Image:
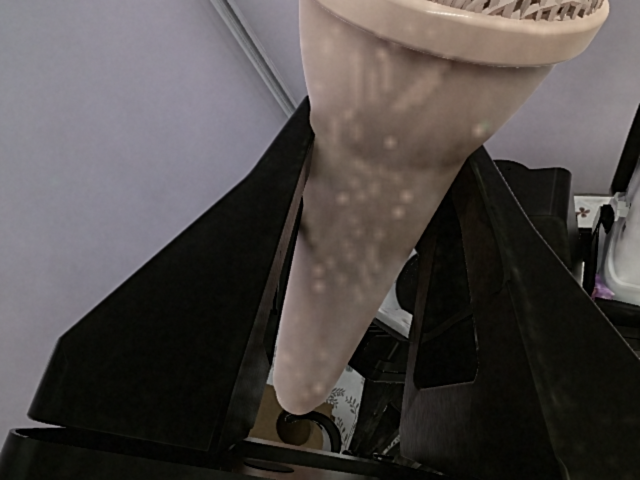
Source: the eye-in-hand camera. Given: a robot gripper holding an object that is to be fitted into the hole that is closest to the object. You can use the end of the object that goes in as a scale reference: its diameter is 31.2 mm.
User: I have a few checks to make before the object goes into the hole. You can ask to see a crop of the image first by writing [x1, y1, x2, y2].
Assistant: [210, 240, 430, 460]
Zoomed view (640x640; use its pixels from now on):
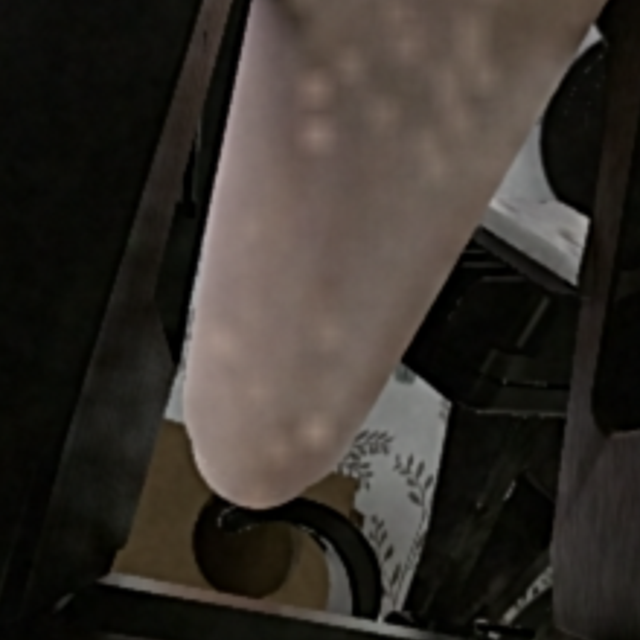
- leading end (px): (258,440)
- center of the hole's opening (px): (247,538)
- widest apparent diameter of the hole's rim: 121 px
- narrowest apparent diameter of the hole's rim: 110 px
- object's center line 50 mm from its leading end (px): (295,333)
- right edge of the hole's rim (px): (302,540)
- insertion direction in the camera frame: [-0.15, 0.53, 0.83]
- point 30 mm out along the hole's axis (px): (257,524)

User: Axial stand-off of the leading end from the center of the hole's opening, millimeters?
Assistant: Can't tell exactly from nearly end-on: about 157 to 200 mm. A side view would help.
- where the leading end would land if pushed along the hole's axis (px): (194,568)

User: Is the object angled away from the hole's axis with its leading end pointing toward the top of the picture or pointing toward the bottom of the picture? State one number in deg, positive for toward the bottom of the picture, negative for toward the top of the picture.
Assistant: +6

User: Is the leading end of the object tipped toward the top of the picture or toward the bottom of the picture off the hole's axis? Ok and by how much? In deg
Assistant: down, 6°

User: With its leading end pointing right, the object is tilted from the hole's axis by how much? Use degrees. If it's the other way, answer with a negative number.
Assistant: 0

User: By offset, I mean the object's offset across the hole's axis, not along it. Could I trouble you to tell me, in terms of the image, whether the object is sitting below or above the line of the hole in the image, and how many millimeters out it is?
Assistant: Below, 9.3 mm
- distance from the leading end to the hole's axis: 19.6 mm
